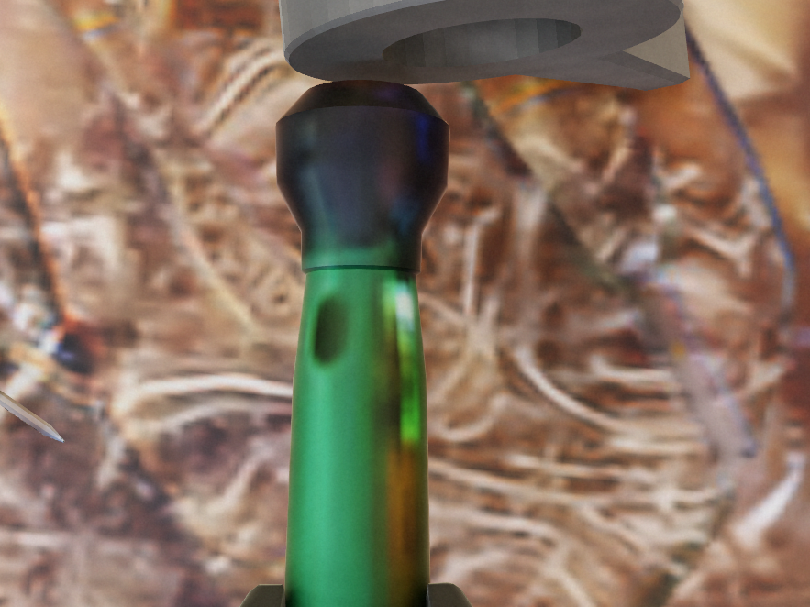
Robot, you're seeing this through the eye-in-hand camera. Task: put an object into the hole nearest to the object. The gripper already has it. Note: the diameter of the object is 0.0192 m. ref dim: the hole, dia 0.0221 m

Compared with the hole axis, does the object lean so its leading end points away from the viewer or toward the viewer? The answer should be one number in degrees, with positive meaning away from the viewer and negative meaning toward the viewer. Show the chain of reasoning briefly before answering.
If it were straight, the object would be seen about 80° from end-on
It's seen about 74° from end-on
Its rear end leans 80 - 74 = 6° toward the viewer, so its leading end points away from the viewer
Final answer: 6
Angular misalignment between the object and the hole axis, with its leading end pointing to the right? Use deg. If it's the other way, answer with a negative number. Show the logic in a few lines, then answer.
Leading end at (363, 97)
50 mm back along its center line: (357, 560)
If it were straight, that would be at (407, 547)
The difference has a component of 46.7 px to the left
At about 9.27 px/mm, that's 46.7 / 9.27 = 5.0 mm
Its rear end leans asin(5.0 / 50) = 6° that way, so its leading end points to the right
Final answer: 6
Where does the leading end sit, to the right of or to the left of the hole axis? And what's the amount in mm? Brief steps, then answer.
Leading end at (363, 97), hole at (481, 44)
Gap along the axis ≈ 4.4 mm
Pushed straight in, it lands at (359, 57)
Its miss has a component of 122.5 px to the left
Scale that way ≈ 9.02 px/mm
Offset = 122.5 / 9.02 = 13.6 mm
Final answer: Left, 13.6 mm
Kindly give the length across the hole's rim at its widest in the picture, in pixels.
203 px
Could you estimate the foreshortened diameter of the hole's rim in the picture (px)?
42 px
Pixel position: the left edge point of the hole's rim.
(381, 55)
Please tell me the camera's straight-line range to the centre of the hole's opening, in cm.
11.8 cm
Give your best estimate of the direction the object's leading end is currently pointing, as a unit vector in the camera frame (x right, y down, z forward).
[0.01, -0.99, 0.13]
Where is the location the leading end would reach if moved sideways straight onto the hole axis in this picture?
(485, 84)
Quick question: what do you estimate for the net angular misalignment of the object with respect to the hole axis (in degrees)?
9°
